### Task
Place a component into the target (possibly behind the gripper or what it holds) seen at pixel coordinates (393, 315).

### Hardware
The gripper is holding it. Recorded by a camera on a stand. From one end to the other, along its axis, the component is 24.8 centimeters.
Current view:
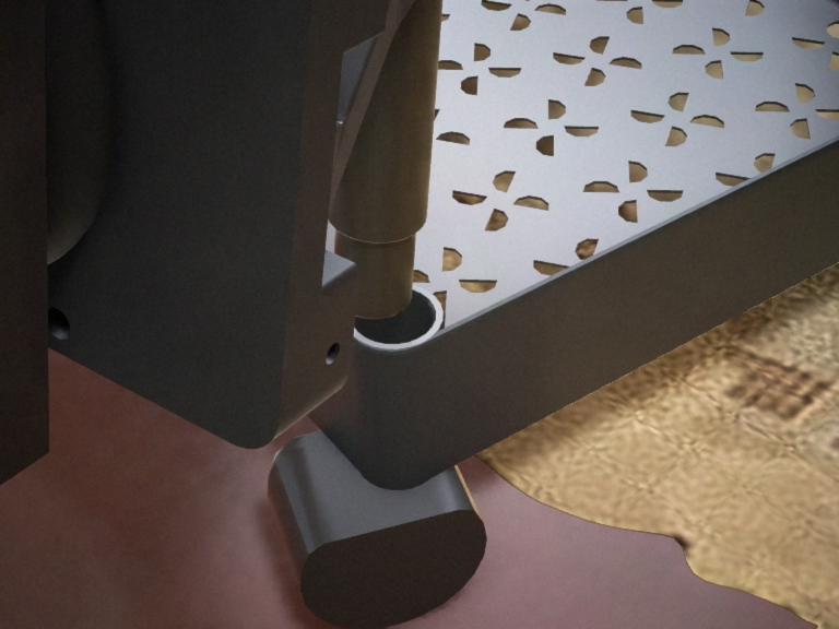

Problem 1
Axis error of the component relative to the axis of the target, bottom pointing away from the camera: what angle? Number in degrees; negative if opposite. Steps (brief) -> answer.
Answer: If it were straight, the component would be seen about 48° from end-on
It's seen about 53° from end-on
Its top leans 53 - 48 = 5° away from the camera, so its bottom points toward the camera
Answer: -5

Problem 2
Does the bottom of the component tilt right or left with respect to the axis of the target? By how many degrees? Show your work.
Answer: Bottom at (372, 296)
30 mm back along its center line: (379, 149)
If it were straight, that would be at (366, 157)
The difference has a component of 13.8 px right
At about 6.2 px/mm, that's 13.8 / 6.2 = 2.2 mm
Its top leans asin(2.2 / 30) = 4° that way, so its bottom points left
Answer: 4° left

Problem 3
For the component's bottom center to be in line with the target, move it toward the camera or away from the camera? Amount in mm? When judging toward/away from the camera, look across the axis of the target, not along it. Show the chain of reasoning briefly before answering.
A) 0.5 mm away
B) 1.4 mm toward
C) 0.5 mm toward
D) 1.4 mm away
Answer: Bottom at (372, 296), target at (393, 315)
Gap along the axis ≈ 3.2 mm
Pushed straight in, it lands at (372, 310)
Its miss has a component of 5.6 px away from the camera
Scale that way ≈ 3.88 px/mm
Offset = 5.6 / 3.88 = 1.4 mm
Answer: B

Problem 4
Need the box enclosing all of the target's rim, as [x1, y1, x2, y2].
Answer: [353, 288, 433, 342]

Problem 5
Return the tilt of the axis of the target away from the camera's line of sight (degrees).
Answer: 48

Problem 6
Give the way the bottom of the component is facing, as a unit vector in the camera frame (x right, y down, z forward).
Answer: [-0.06, 0.79, 0.61]

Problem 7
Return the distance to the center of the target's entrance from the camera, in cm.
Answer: 31.3 cm
